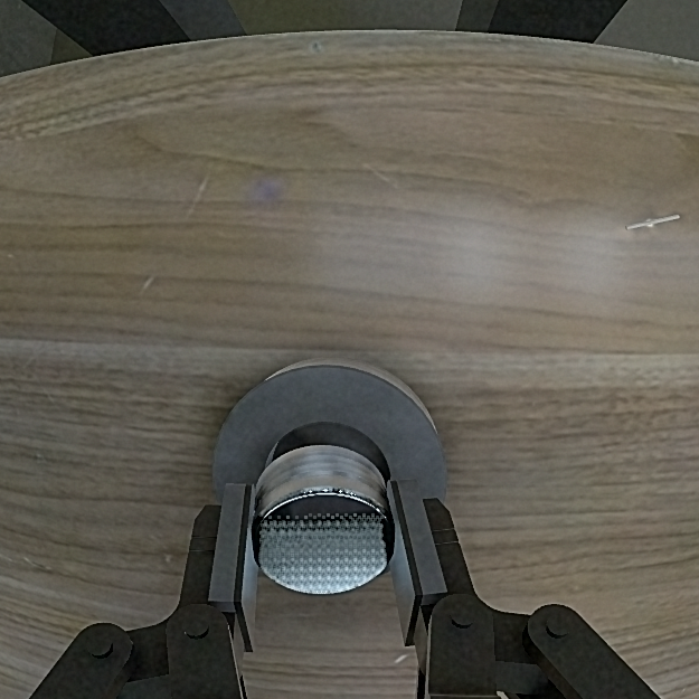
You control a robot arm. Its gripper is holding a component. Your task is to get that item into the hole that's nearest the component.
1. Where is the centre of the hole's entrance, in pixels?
(326, 483)
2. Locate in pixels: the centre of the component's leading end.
(320, 500)
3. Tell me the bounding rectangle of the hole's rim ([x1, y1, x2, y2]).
[263, 421, 391, 540]
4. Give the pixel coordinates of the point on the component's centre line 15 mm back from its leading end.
(323, 537)
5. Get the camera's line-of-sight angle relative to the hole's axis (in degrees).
21 degrees
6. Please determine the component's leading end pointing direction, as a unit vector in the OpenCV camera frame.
[-0.06, -0.31, 0.95]
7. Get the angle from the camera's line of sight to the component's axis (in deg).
38 degrees
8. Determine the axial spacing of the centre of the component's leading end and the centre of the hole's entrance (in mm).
13 mm
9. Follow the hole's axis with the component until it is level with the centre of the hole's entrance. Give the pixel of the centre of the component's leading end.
(326, 484)
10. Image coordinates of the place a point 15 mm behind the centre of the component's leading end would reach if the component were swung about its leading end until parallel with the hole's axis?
(313, 523)
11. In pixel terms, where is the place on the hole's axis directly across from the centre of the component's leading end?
(321, 499)
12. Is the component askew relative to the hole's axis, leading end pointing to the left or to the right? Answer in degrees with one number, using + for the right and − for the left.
-13
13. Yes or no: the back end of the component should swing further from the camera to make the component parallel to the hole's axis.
No
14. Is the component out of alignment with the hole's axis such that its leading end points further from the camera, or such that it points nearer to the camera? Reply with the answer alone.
Nearer
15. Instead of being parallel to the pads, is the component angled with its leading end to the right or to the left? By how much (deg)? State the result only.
0 degrees
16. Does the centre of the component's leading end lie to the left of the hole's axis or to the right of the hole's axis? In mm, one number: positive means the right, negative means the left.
0
